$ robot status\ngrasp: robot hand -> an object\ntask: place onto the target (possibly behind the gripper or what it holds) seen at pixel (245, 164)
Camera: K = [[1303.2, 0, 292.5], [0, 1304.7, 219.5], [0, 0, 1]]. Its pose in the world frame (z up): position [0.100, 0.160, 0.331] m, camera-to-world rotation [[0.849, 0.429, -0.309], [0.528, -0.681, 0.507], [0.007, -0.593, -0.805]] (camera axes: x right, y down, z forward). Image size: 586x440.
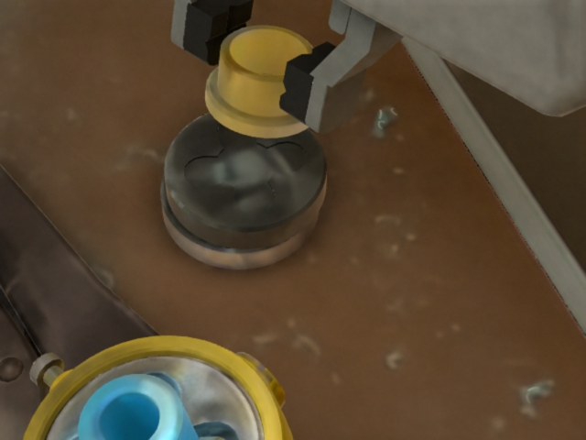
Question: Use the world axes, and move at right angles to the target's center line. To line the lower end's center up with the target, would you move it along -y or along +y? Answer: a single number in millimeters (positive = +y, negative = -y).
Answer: -6.0
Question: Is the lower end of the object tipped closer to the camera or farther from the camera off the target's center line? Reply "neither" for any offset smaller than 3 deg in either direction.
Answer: Closer
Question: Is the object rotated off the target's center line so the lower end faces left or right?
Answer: Left
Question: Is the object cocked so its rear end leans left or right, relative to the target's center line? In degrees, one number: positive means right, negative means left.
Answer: 6
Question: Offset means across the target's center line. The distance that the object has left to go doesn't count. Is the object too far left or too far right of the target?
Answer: right
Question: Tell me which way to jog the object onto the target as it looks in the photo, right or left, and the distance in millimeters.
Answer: Left, 5.7 millimeters
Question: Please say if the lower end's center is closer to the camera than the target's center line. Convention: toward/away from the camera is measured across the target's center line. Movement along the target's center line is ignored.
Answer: No
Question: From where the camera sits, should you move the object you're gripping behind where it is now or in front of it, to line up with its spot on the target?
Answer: In front
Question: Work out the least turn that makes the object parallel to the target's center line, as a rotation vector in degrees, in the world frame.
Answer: [13, 1, 0]
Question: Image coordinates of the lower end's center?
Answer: (262, 101)
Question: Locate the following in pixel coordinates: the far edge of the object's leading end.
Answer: (260, 66)
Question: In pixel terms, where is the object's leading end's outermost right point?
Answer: (320, 105)
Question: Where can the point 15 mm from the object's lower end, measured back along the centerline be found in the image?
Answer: (267, 59)
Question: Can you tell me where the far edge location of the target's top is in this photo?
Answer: (244, 102)
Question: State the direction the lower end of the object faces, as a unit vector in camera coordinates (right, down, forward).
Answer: [-0.11, 0.73, 0.67]
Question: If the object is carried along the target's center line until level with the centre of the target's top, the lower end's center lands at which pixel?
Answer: (263, 155)
